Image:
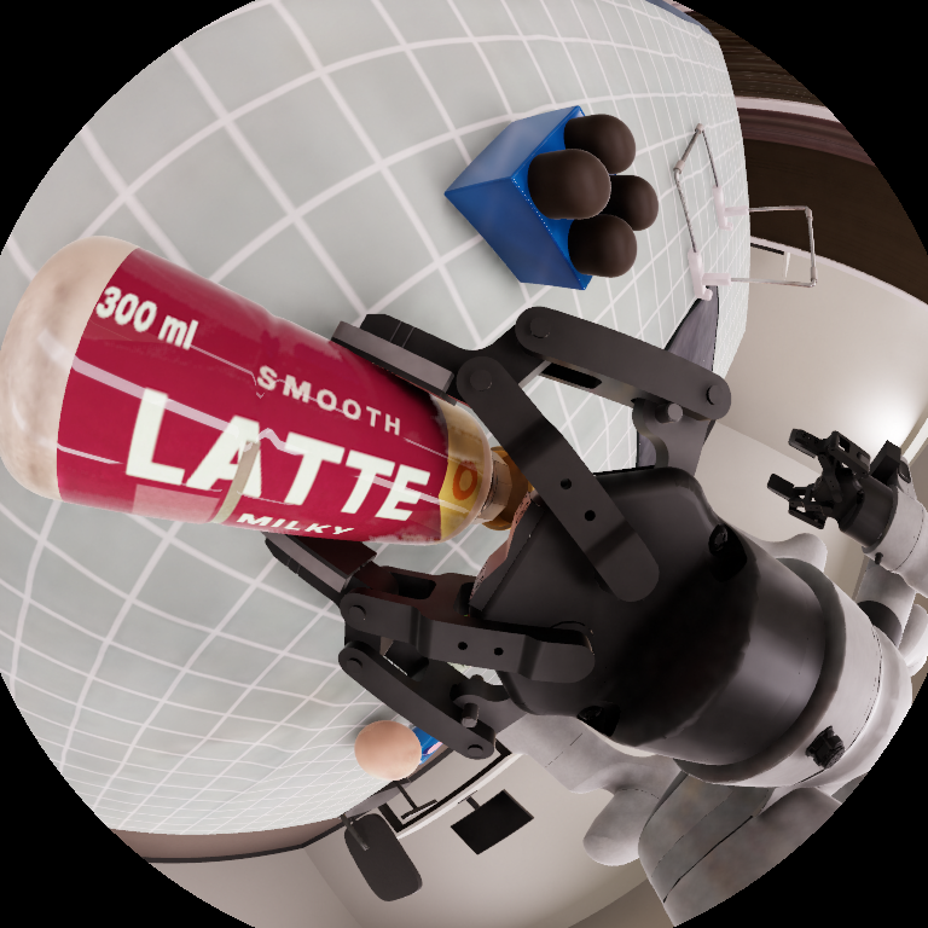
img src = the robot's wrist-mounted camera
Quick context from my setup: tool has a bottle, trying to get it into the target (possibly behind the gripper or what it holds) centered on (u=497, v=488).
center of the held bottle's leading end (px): (478, 486)
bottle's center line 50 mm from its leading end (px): (403, 465)
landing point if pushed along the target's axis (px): (492, 486)
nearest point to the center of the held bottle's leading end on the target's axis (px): (483, 488)
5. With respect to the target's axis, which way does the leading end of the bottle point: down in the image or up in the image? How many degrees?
down, 8 degrees
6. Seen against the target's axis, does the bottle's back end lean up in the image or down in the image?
up
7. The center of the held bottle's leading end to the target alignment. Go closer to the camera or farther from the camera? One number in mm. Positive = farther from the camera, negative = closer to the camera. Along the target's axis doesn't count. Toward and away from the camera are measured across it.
-3.0
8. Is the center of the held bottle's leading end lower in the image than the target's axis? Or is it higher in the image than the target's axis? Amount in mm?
higher, 0.8 mm
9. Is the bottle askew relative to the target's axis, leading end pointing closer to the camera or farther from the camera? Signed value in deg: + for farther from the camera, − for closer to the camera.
11
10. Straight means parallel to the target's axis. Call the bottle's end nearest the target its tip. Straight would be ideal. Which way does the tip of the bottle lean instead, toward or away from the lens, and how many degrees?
Away from the lens, 11°
